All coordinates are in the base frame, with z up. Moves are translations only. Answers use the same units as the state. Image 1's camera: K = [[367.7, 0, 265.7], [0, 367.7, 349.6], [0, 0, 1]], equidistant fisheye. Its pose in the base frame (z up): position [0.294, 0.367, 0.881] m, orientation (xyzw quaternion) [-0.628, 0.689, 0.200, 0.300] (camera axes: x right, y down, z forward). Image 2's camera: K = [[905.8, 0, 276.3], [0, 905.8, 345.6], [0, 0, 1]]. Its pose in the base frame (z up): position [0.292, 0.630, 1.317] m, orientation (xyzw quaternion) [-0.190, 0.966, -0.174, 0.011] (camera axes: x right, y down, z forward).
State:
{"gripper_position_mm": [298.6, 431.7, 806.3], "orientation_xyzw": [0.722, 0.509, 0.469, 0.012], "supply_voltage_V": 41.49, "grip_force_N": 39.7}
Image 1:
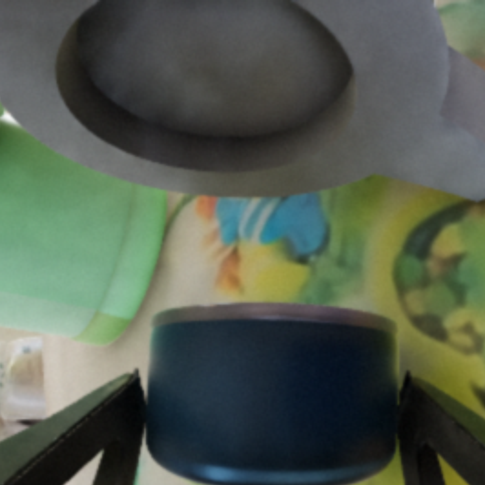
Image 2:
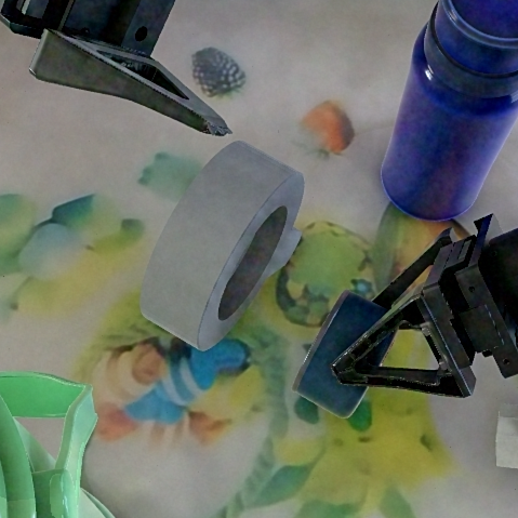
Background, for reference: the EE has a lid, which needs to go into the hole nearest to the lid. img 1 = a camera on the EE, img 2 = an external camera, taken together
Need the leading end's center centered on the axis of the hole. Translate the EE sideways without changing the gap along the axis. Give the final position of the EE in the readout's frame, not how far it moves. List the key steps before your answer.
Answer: Now at [298.6, 431.7, 806.3]
Move by [-0.8, -4.8, 40.6]
x: 298.6 - 0.8 = 297.8
y: 431.7 - 4.8 = 426.9
z: 806.3 + 40.6 = 846.9
=> [297.8, 426.9, 846.9]
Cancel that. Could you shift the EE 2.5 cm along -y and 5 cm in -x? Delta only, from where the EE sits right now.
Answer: [-50.0, -25.0, 0.0]
